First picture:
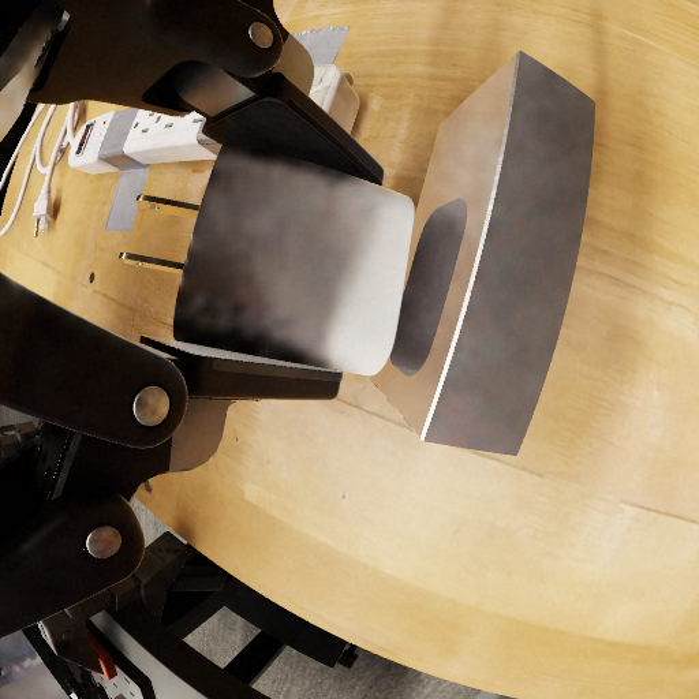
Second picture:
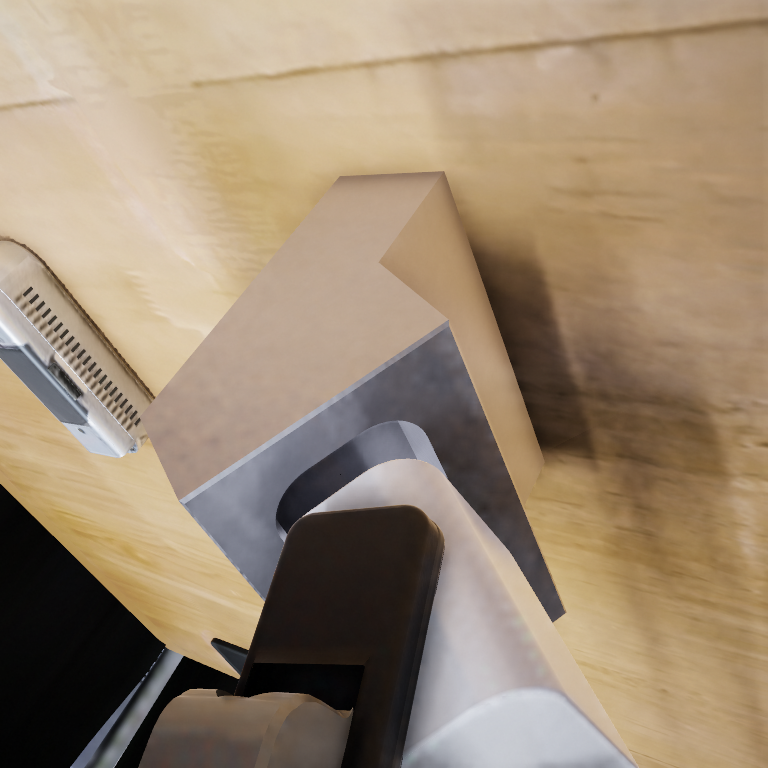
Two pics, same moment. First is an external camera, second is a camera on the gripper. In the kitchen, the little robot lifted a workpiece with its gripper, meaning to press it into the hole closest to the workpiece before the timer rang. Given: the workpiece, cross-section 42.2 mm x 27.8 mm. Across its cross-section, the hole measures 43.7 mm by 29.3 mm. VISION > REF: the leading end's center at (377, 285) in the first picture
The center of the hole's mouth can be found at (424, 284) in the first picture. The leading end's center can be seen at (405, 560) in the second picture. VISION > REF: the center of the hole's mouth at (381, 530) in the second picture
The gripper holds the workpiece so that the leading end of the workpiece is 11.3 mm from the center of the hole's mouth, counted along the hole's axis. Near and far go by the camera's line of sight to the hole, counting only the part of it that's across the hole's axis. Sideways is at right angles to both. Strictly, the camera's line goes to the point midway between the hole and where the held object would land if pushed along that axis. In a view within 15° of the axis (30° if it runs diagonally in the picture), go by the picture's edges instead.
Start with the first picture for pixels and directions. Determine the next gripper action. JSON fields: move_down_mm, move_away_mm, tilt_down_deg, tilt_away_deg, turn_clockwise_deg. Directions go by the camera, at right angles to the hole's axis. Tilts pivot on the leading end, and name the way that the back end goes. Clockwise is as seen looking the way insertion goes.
{"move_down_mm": -3.6, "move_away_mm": 0.4, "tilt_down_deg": -1, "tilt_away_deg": 10, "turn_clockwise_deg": 10}
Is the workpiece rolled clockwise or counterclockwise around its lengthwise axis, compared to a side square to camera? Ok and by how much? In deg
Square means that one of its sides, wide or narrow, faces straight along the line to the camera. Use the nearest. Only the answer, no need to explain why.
14° counterclockwise
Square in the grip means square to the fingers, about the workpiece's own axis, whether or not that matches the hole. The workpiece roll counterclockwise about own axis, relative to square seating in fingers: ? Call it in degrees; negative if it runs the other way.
+1
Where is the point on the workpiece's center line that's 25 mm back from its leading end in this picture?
(273, 258)
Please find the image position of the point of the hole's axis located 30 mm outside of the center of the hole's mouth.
(305, 247)
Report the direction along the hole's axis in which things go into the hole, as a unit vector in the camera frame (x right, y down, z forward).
[0.95, 0.25, 0.20]
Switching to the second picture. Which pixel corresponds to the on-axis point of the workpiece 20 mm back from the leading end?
(450, 658)
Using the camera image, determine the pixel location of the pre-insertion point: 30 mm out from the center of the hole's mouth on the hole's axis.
(474, 653)
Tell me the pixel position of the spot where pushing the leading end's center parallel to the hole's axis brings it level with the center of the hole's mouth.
(374, 518)
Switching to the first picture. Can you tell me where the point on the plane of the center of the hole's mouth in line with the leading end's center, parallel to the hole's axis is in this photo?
(420, 298)
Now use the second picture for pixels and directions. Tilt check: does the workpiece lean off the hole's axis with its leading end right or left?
right
